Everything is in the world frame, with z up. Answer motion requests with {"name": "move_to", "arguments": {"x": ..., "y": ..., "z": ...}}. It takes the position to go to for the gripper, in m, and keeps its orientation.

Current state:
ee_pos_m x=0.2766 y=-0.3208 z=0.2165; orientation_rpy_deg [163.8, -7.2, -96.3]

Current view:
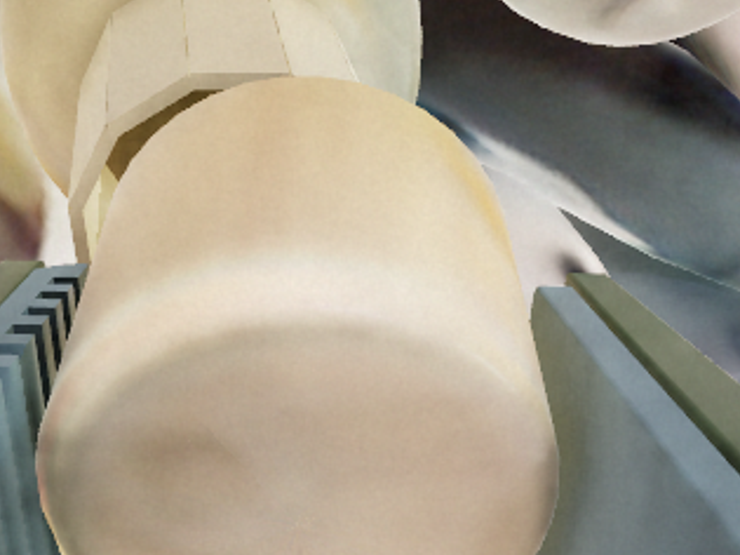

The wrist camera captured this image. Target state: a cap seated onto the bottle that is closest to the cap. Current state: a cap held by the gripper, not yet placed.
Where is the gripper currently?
x=0.2766 y=-0.3208 z=0.2165
